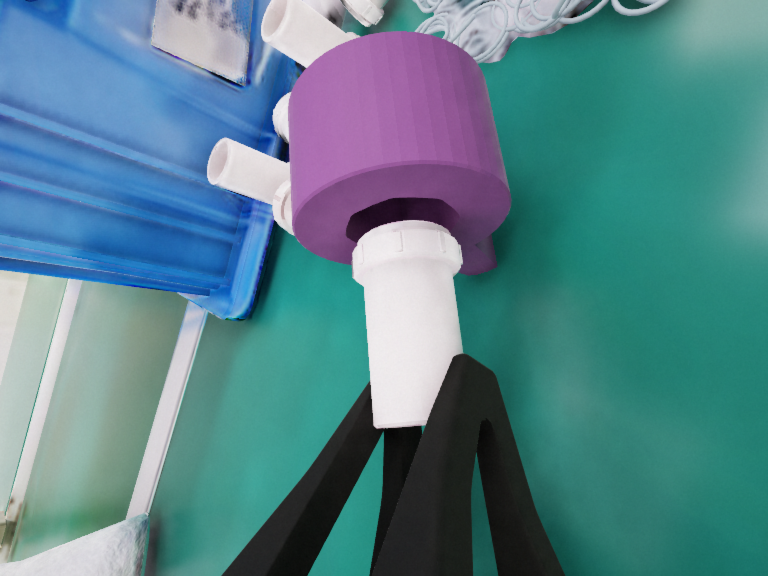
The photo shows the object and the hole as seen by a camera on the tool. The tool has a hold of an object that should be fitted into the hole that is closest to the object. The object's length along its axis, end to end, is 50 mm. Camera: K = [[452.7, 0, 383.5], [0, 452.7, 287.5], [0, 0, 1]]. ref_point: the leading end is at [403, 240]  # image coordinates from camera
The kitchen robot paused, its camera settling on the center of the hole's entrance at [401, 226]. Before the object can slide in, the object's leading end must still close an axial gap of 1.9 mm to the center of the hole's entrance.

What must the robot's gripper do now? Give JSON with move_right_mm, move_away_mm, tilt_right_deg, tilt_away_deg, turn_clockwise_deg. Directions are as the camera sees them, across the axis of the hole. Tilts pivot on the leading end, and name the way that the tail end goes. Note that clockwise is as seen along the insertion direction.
{"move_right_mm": 0.0, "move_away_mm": -5.1, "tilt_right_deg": 1, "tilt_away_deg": -1, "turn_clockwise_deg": 0}
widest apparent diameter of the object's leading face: 93 px
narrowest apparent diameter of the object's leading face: 38 px
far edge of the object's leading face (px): [406, 257]
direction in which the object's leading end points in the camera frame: [-0.08, -0.95, 0.31]
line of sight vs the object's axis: 66°
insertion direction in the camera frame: [-0.10, -0.94, 0.33]
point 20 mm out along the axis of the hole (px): [410, 295]
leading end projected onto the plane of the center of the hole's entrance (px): [403, 234]
